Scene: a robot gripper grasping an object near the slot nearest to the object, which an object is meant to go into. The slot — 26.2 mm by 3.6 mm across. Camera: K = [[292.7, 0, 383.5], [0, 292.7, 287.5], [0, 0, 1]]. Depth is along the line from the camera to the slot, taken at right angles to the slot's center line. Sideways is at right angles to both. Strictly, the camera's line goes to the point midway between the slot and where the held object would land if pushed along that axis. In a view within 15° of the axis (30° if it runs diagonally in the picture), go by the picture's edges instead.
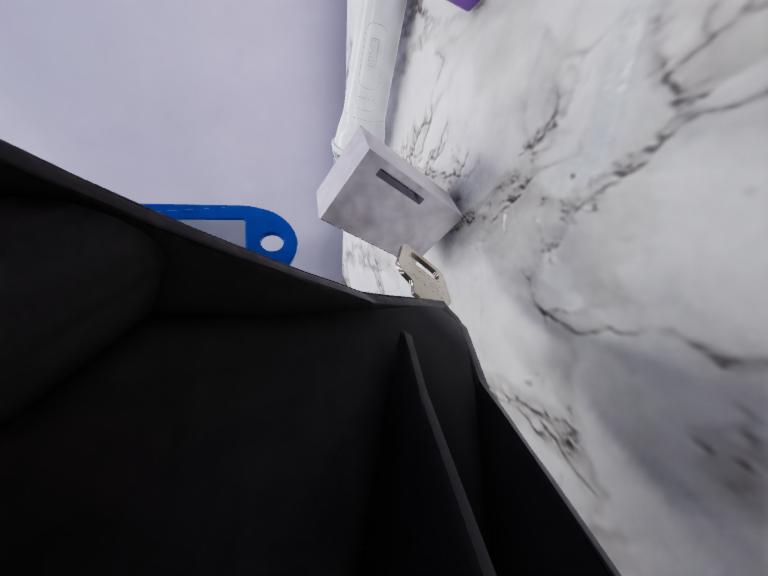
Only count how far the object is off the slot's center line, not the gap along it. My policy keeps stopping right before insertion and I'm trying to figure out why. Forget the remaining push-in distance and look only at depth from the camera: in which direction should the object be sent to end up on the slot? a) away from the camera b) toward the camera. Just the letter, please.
b
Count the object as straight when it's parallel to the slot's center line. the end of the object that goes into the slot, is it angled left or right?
right
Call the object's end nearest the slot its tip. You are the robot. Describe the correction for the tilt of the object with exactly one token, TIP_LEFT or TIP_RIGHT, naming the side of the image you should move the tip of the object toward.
TIP_LEFT
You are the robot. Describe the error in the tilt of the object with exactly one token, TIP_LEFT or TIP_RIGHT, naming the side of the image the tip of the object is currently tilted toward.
TIP_RIGHT
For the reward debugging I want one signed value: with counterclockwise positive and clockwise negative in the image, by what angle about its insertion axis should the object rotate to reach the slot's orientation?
2°
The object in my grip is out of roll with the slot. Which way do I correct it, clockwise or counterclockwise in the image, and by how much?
Counterclockwise, by 2°.
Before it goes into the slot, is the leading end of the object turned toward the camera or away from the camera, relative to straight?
away
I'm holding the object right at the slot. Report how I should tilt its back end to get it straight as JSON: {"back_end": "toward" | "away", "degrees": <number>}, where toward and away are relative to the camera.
{"back_end": "away", "degrees": 16}
